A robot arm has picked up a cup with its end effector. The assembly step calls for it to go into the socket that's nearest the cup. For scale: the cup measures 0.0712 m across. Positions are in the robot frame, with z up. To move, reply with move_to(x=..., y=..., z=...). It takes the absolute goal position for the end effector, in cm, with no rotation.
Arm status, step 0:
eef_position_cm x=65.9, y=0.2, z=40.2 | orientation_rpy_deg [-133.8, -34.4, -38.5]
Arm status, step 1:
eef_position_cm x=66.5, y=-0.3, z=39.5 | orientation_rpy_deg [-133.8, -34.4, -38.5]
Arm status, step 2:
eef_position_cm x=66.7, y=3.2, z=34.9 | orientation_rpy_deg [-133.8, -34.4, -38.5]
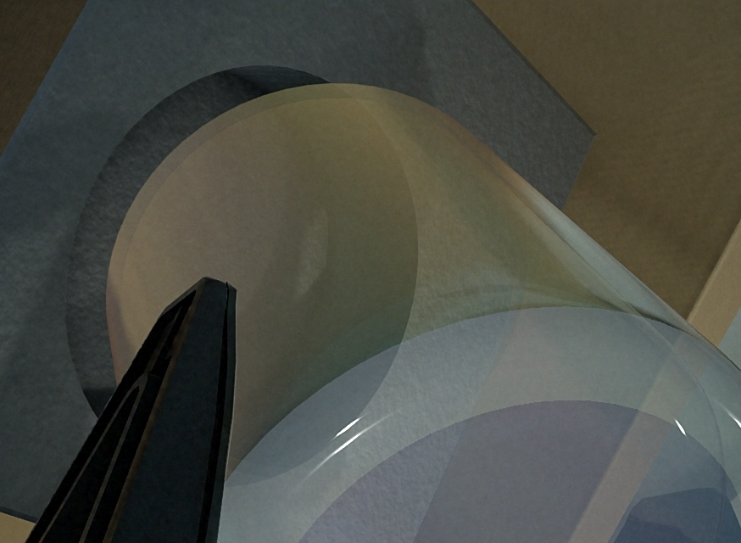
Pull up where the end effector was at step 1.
x=66.5, y=-0.3, z=39.5
